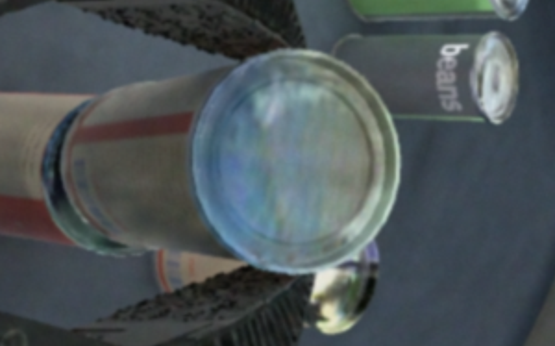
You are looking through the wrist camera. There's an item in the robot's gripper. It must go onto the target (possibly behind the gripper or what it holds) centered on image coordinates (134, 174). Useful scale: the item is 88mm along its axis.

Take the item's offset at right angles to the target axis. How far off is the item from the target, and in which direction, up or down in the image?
3.4 mm up

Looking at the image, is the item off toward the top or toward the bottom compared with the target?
It's off toward the top of the image.

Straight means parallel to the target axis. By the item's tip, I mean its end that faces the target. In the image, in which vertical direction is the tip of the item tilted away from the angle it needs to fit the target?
Down

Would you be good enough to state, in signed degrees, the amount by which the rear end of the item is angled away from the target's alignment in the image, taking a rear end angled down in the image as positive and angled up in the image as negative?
-2°

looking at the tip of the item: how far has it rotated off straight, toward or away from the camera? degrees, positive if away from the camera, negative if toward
+18°

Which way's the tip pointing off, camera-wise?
Away from the camera.

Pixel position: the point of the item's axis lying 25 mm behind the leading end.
(192, 164)

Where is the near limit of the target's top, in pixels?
(47, 167)

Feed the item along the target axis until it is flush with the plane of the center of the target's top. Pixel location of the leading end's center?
(136, 164)

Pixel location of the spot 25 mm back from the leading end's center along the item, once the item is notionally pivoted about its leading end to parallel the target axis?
(216, 170)
